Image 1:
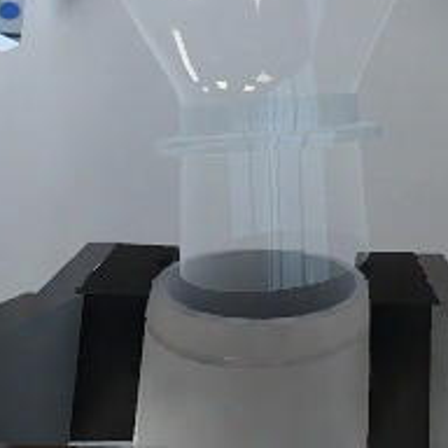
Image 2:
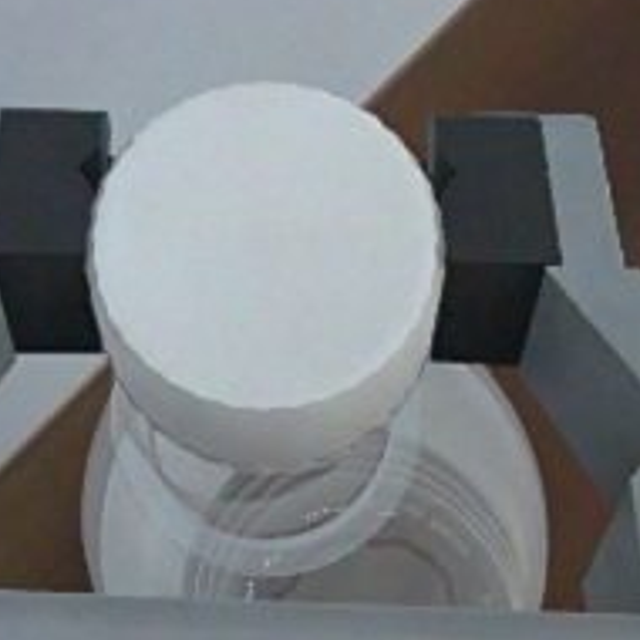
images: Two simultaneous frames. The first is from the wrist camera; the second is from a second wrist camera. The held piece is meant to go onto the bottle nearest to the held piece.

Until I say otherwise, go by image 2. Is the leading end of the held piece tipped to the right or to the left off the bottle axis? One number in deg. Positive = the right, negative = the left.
-6
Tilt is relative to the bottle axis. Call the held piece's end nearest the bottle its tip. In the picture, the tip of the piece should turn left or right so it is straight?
right
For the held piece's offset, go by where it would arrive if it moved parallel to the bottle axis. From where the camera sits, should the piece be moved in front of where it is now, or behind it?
in front
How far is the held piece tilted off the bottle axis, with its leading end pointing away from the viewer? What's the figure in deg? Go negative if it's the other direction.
3
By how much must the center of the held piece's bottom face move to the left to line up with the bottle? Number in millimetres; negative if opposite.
4
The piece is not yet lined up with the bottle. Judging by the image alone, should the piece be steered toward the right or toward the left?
Toward the left
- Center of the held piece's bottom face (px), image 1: (262, 277)
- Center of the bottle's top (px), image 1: (272, 145)
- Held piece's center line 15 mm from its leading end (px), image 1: (255, 404)
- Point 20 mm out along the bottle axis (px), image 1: (278, 300)
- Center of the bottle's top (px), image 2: (263, 401)
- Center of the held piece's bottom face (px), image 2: (266, 305)
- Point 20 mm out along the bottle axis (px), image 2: (237, 340)
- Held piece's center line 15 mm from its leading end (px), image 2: (264, 247)
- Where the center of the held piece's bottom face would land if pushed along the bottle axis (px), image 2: (287, 364)
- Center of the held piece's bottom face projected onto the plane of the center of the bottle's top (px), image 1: (258, 144)
